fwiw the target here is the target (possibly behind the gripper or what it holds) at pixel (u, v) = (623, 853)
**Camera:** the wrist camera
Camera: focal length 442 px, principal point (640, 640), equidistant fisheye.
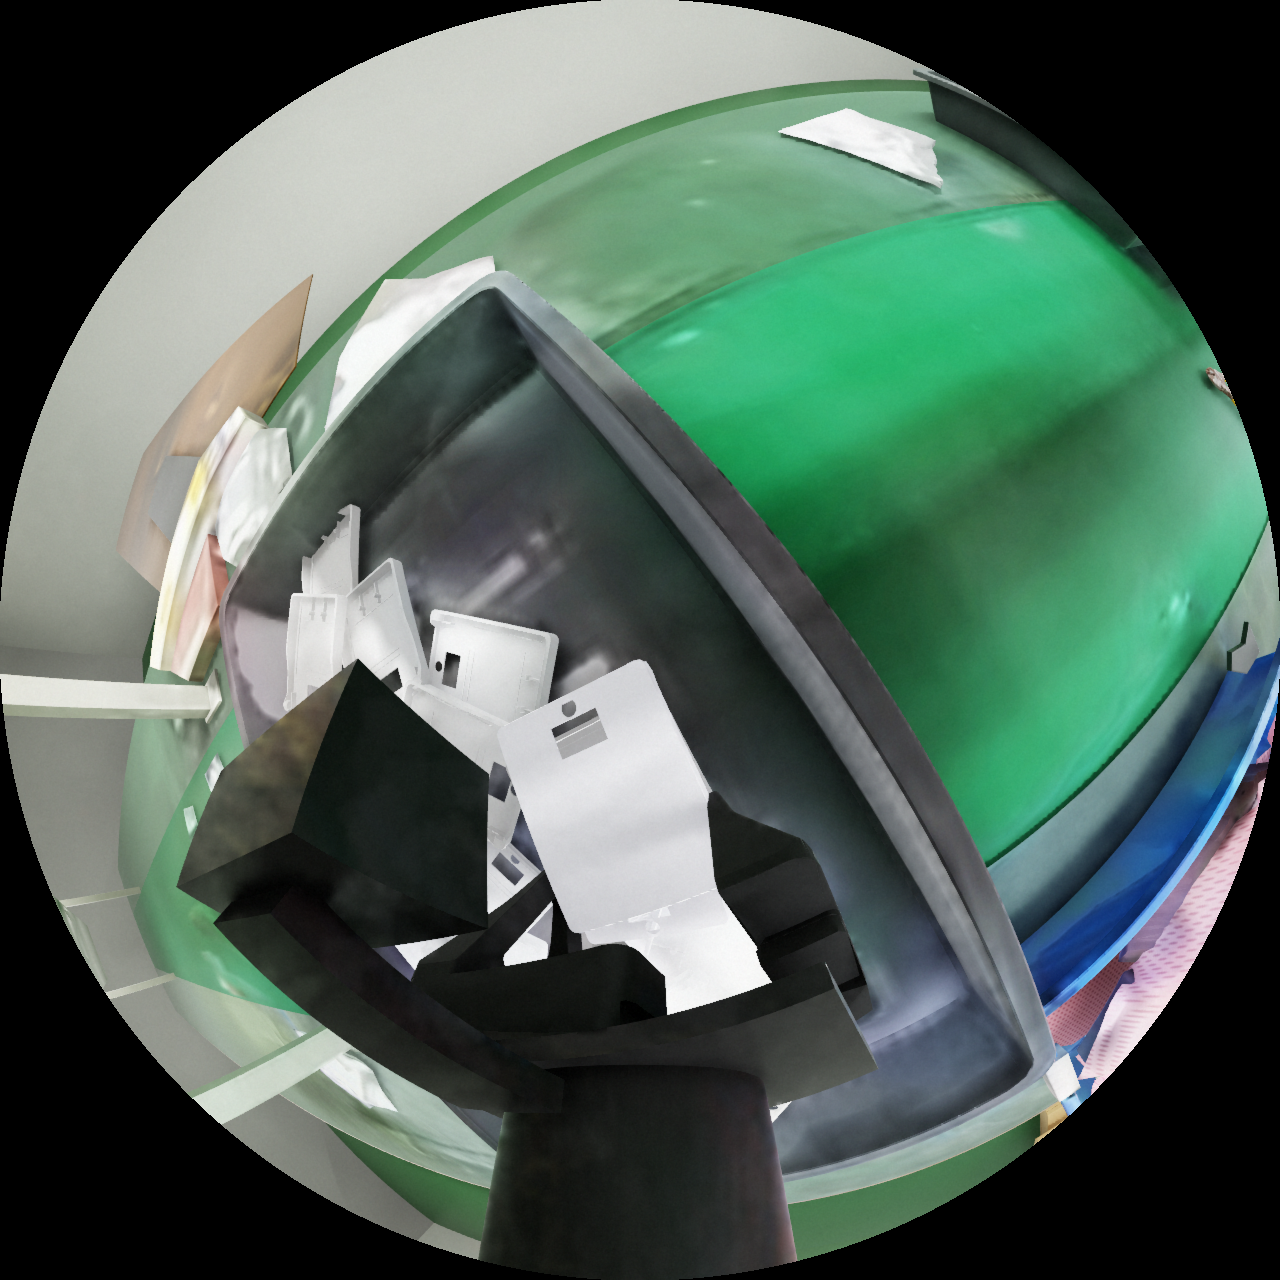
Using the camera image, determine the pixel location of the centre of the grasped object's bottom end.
(614, 800)
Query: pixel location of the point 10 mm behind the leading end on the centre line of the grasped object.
(605, 802)
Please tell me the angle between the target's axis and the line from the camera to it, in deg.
29.0°
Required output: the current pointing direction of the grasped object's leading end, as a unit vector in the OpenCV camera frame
[0.26, 0.28, 0.92]
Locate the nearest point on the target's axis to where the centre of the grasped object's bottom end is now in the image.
(612, 865)
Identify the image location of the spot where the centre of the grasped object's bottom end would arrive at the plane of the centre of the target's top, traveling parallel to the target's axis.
(625, 792)
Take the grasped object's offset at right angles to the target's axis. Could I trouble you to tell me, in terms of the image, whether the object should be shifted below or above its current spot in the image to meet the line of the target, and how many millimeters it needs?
Below, 27.4 mm
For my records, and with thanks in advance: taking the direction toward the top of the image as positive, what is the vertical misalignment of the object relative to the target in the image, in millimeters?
+27.4 mm
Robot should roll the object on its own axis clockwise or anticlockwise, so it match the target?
clockwise
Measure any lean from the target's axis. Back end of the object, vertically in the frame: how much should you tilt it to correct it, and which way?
11.9°, down
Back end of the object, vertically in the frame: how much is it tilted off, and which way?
11.9°, up
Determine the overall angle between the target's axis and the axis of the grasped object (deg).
11.9°
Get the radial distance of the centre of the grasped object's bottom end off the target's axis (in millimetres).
27.4 mm
